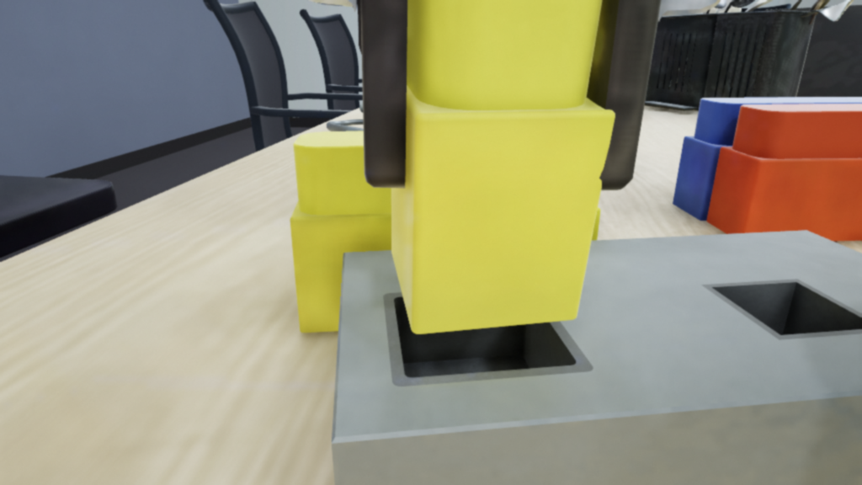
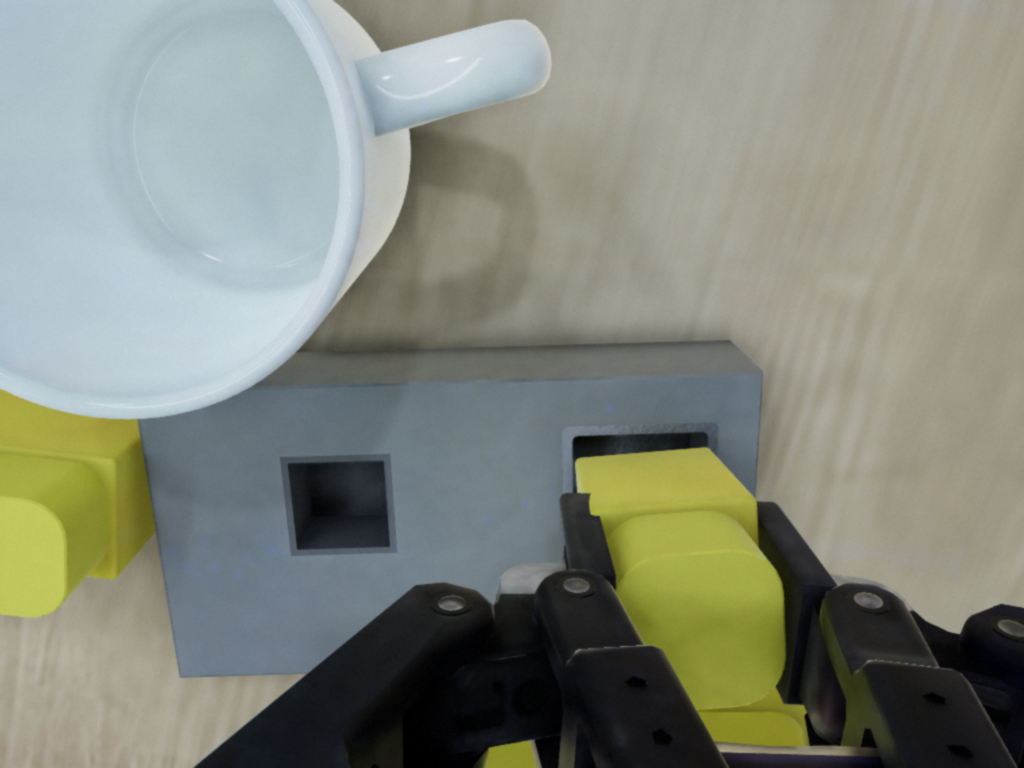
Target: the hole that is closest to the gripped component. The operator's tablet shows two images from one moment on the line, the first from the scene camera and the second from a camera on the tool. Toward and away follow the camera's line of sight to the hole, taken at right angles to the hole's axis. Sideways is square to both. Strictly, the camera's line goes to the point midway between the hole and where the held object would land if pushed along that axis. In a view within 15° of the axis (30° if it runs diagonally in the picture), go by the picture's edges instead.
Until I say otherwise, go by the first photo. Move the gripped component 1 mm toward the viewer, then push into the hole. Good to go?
Not yet. Tilt the gripped component's rear end 2° to the left and 7° away from the viewer, pivoting on its leading end. Turn it 3° clockwise, as seen from its rear end. Then make that move, and slide it straight in.
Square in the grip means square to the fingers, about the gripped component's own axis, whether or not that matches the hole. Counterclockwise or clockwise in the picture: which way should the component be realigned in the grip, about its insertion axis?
clockwise
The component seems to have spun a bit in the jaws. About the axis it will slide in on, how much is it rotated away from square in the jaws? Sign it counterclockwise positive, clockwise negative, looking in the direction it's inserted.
7°
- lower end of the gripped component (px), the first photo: [475, 281]
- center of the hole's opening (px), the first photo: [475, 327]
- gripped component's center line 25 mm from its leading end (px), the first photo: [485, 165]
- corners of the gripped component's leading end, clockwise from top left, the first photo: [390, 250], [522, 241], [579, 320], [412, 335]
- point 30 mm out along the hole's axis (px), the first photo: [479, 188]
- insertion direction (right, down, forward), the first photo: [0.00, 0.94, 0.35]
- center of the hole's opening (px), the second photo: [639, 496]
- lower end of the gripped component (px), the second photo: [646, 517]
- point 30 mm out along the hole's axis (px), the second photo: [661, 557]
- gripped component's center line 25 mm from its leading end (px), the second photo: [665, 557]
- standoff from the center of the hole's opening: 10 mm
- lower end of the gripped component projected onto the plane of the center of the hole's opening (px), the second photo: [639, 498]
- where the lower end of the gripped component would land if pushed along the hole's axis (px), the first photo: [474, 325]
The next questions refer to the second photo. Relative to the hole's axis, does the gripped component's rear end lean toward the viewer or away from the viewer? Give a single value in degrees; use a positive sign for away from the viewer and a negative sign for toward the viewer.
-7
